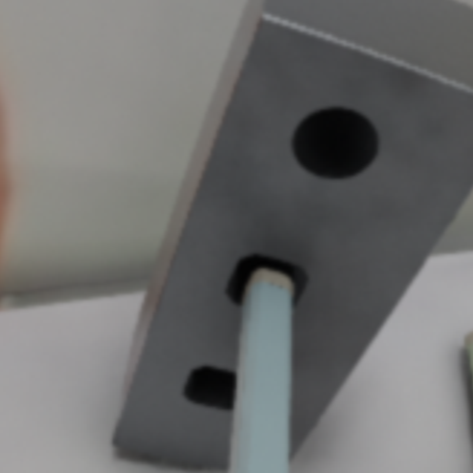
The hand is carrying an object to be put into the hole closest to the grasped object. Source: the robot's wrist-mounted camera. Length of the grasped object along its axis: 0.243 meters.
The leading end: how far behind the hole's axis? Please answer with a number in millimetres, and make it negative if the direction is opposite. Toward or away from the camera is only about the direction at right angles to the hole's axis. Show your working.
Leading end at [268, 285], hole at [266, 285]
Gap along the axis ≈ 4.8 mm
Pushed straight in, it lands at [269, 265]
Its miss has a component of 20.6 px toward the viewer
Scale that way ≈ 4.29 px/mm
Offset = 20.6 / 4.29 = 4.8 mm
Answer: -4.8
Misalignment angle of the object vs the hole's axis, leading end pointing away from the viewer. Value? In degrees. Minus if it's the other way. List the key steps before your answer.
If it were straight, the object would be seen about 45° from end-on
It's seen about 35° from end-on
Its rear end leans 45 - 35 = 10° toward the viewer, so its leading end points away from the viewer
Answer: +10
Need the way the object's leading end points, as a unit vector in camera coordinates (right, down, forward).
[0.00, -0.60, 0.80]
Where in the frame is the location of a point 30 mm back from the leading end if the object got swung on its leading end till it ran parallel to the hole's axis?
[259, 440]
